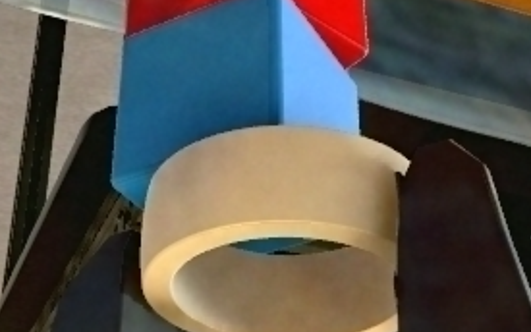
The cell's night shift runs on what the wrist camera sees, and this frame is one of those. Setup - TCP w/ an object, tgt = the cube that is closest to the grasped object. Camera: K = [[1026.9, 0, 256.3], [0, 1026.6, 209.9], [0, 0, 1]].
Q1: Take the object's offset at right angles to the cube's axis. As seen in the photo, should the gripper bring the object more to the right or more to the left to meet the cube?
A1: It should bring it more to the left.

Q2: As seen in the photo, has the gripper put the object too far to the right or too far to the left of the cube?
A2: It has put it too far to the right.

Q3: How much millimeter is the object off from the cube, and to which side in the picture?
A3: 6.9 mm to the right

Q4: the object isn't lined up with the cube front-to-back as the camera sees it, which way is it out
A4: forward, toward the camera
